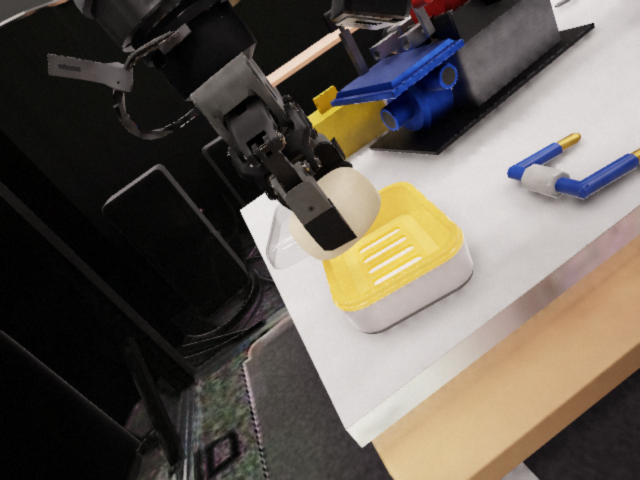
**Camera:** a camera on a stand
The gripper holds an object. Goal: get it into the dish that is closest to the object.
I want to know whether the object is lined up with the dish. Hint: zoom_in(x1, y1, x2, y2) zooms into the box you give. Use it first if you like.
zoom_in(260, 120, 510, 370)
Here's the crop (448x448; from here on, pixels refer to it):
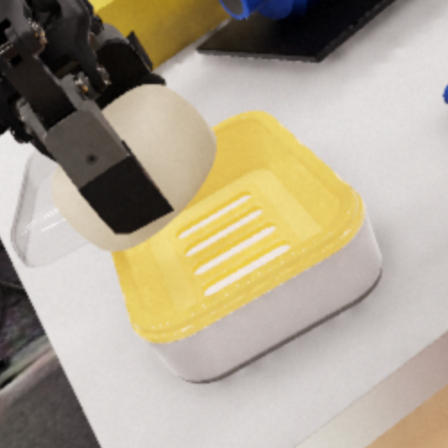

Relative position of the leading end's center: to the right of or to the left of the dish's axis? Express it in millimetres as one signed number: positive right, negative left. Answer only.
-14.8

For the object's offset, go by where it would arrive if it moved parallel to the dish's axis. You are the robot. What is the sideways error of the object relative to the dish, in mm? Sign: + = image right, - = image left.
-14.8 mm

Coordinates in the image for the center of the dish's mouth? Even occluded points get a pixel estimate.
(206, 201)

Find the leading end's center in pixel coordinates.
(157, 191)

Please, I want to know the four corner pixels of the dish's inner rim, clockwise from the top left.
(105, 196), (249, 108), (356, 209), (147, 330)

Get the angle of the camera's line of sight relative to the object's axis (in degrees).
67.0

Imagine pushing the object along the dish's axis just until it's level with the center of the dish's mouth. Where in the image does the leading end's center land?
(176, 221)

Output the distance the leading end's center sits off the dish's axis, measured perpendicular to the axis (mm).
14.8
